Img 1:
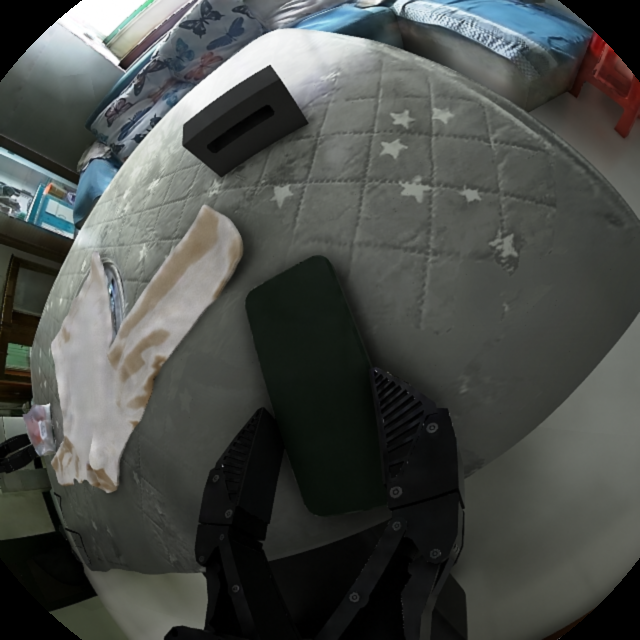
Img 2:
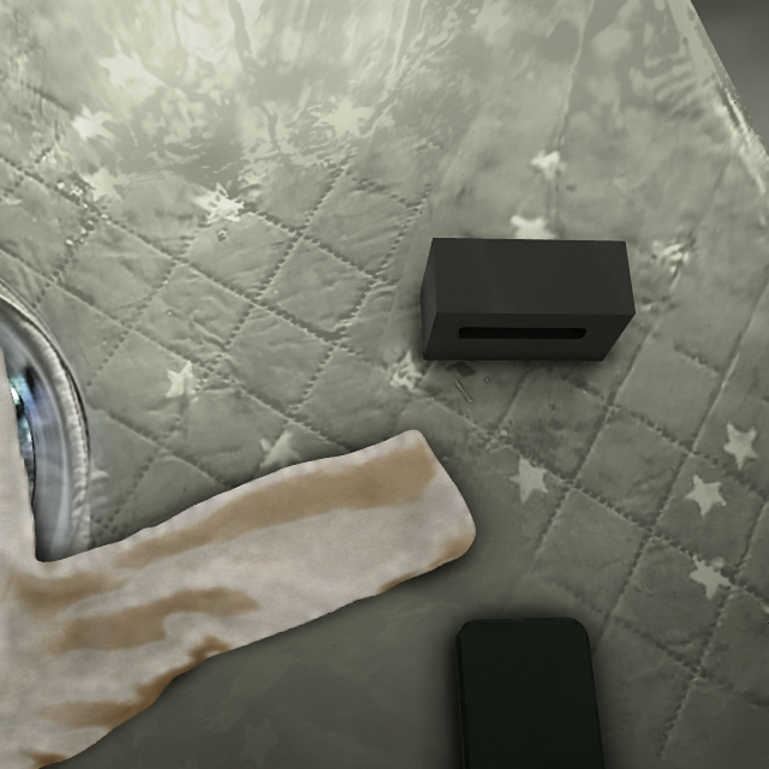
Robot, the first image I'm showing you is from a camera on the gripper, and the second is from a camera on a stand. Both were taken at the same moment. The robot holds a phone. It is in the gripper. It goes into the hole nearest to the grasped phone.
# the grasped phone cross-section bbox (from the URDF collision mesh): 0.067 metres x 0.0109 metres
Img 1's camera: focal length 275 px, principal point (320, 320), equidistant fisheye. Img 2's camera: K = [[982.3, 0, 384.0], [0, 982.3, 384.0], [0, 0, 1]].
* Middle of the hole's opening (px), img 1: (239, 129)
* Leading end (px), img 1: (283, 274)
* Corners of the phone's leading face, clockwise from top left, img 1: (246, 290), (316, 252), (322, 257), (254, 294)
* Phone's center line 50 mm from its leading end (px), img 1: (304, 343)
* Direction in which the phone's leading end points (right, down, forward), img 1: [-0.31, -0.90, 0.31]
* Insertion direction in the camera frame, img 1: [-0.31, -0.91, 0.28]
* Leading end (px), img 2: (519, 619)
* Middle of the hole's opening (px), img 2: (521, 333)
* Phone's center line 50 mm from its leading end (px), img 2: (529, 723)
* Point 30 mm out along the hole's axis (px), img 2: (526, 384)
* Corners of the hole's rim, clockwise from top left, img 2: (459, 327), (588, 328), (581, 339), (455, 338)
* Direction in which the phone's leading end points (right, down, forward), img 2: [-0.04, -0.91, 0.41]
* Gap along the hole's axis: 148.1 mm
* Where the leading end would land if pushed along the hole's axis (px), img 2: (498, 352)
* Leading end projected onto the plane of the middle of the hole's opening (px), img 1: (247, 149)

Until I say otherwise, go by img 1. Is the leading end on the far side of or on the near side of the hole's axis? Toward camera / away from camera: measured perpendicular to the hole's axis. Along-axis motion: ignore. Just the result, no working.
Far side

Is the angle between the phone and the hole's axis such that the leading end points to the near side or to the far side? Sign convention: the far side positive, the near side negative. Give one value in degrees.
2

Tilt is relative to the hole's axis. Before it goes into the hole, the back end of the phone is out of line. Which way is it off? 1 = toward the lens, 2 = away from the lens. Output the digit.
1

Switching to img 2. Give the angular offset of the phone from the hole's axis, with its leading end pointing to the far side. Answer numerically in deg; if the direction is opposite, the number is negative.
1
